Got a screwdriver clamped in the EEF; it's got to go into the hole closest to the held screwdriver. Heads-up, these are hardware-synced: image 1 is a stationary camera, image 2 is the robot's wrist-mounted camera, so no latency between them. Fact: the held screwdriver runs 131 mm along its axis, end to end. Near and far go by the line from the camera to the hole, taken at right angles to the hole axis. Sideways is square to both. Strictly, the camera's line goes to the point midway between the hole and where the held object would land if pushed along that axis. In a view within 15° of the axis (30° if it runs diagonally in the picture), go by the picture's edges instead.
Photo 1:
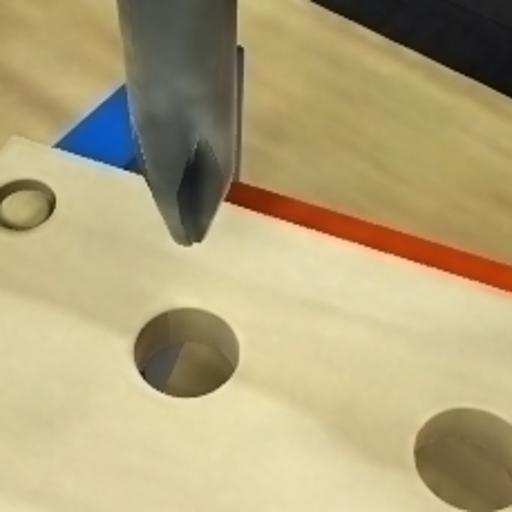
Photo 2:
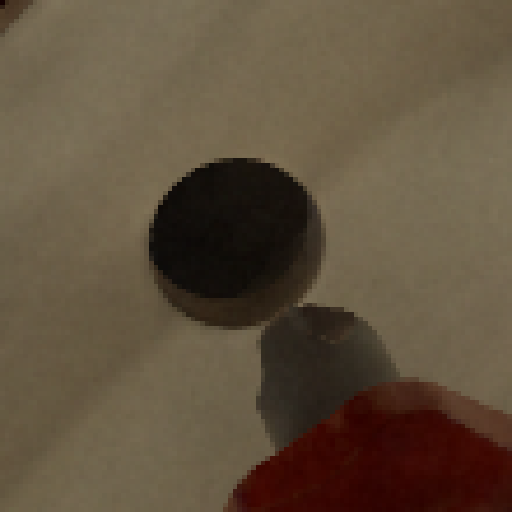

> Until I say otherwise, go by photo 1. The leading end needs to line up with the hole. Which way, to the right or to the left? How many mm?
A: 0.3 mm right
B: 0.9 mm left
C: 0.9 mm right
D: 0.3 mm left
B

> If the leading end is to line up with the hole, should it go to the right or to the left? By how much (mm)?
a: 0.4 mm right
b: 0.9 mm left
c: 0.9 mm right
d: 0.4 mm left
b

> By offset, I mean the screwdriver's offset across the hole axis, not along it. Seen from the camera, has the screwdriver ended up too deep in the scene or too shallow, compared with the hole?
Too shallow

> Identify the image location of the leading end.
(188, 233)

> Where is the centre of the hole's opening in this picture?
(186, 350)

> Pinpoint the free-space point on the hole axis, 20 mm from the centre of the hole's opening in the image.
(182, 264)

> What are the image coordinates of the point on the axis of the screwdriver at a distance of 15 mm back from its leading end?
(184, 140)

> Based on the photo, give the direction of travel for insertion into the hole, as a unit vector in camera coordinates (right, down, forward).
[0.07, 0.51, 0.86]

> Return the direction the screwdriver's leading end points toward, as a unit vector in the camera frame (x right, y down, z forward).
[0.08, 0.50, 0.86]

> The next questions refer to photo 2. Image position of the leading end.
(297, 328)

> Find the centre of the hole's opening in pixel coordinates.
(236, 244)

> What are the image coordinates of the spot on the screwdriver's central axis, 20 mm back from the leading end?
(335, 408)

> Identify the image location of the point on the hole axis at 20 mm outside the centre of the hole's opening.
(265, 307)

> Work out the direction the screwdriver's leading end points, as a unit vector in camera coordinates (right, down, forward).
[0.00, -0.28, 0.96]

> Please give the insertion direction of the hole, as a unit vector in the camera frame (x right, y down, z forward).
[0.00, -0.26, 0.96]

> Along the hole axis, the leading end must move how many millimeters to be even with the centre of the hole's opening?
27.6 mm

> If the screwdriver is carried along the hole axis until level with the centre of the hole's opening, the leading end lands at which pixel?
(255, 239)

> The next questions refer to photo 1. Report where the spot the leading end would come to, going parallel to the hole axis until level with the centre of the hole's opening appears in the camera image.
(193, 359)

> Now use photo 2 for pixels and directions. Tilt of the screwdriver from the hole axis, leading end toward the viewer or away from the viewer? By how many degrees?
0.9° toward
